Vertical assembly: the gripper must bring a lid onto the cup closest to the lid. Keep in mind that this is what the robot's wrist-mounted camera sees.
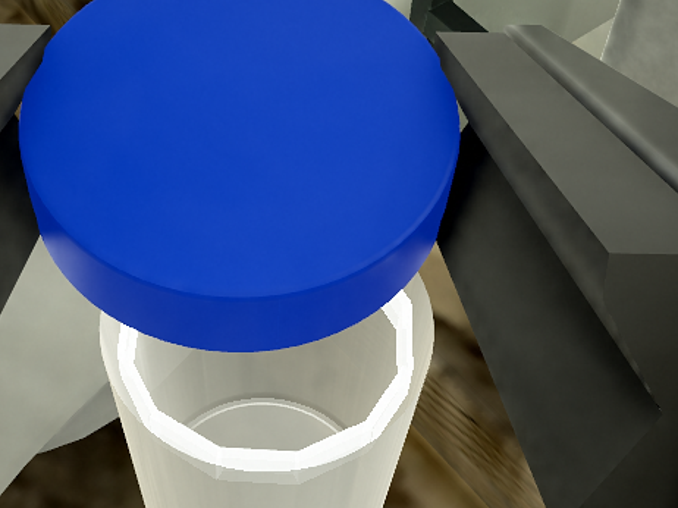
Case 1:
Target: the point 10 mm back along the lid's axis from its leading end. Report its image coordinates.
[239, 110]

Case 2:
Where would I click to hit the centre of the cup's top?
[266, 327]

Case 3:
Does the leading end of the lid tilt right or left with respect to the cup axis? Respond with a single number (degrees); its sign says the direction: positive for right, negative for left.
-1

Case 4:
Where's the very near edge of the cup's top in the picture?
[266, 464]

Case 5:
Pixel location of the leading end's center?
[239, 169]

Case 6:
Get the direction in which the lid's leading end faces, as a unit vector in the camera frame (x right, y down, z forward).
[-0.01, 0.54, 0.84]

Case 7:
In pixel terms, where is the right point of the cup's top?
[416, 328]

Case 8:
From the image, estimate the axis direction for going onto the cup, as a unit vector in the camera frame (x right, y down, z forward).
[0.01, 0.58, 0.81]

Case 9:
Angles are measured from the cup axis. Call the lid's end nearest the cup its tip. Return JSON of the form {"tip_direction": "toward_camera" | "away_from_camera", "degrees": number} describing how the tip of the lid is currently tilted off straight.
{"tip_direction": "away_from_camera", "degrees": 3}

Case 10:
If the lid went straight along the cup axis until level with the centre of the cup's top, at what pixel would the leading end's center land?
[240, 326]

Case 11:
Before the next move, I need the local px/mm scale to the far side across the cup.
6.4

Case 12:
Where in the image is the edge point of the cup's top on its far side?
[265, 209]

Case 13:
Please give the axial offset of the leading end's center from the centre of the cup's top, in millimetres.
31.9 mm
